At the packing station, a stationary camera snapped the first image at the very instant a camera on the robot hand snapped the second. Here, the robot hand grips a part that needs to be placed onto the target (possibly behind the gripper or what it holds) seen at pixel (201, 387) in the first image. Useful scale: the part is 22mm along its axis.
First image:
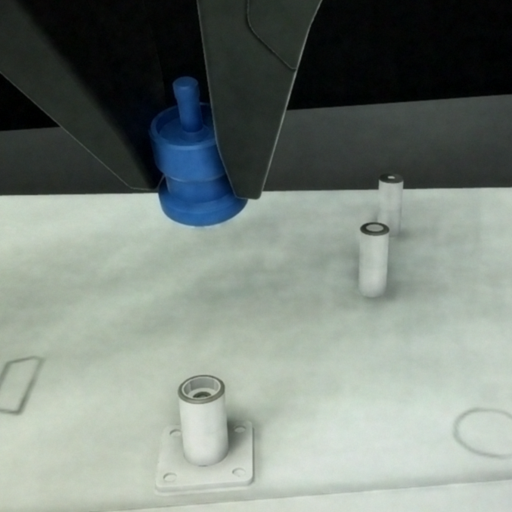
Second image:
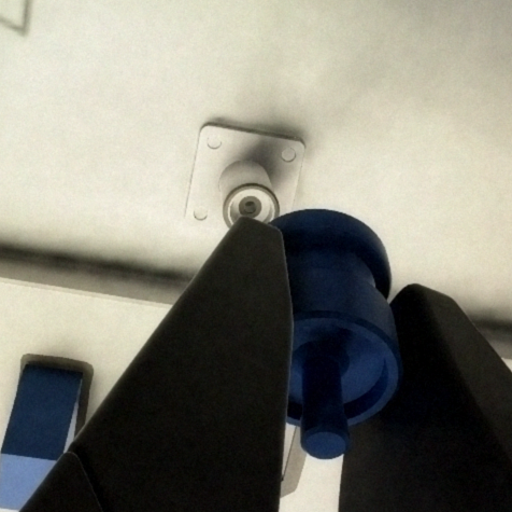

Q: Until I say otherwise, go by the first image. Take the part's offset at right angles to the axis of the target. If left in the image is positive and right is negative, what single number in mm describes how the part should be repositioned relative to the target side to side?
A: +3.1 mm
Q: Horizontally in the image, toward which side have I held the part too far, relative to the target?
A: The right.
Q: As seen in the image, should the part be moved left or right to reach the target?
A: Left
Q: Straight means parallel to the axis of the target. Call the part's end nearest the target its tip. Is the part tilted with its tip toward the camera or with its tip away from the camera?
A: It's tilted 15° with its tip away from the camera.
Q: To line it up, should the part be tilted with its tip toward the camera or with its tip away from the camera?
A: Tilt it 15° with its tip toward the camera.
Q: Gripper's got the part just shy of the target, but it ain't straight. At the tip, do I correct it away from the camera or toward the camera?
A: Toward
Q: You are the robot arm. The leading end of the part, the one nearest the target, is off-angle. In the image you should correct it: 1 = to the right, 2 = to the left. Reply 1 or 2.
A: 2
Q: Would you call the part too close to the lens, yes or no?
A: No
